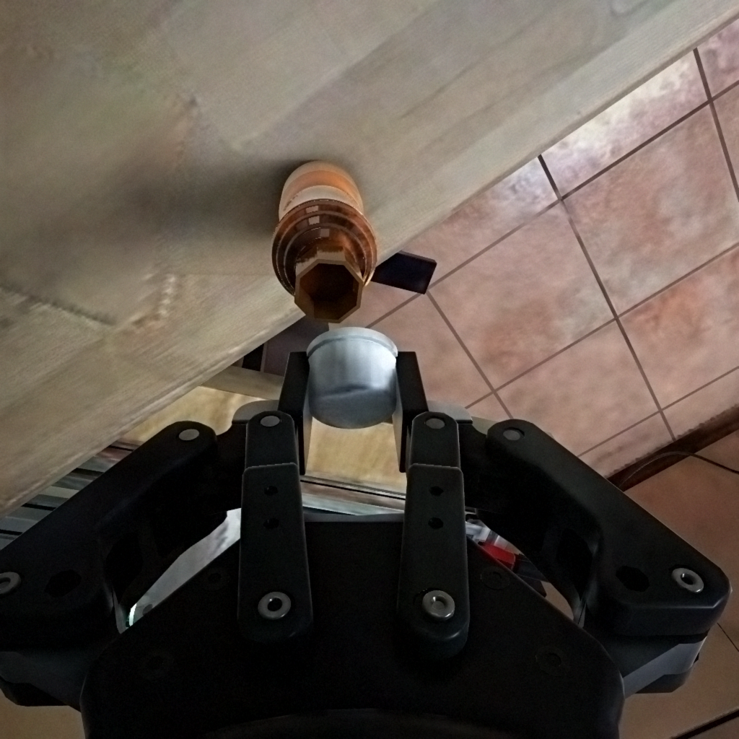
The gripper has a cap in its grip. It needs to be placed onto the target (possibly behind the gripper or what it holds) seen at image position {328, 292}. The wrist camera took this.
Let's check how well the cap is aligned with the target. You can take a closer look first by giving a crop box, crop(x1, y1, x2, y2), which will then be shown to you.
crop(210, 240, 440, 470)
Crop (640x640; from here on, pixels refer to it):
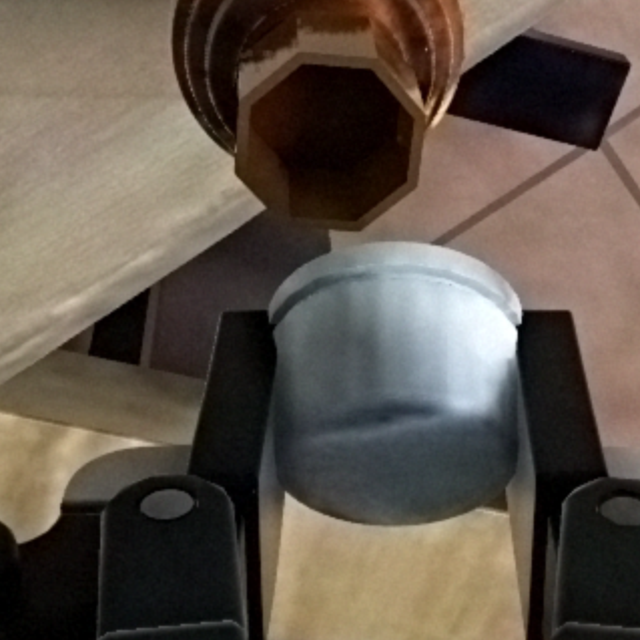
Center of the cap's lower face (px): (395, 321)
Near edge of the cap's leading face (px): (377, 240)
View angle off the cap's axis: 53°
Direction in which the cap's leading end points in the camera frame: [-0.02, -0.81, 0.58]
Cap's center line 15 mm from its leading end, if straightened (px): (406, 387)
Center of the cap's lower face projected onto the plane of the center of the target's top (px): (383, 252)
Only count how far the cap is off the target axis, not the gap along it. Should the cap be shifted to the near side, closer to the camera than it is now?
Yes
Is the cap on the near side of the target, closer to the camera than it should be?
No
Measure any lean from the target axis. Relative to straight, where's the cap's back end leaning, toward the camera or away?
It's leaning away from the camera.
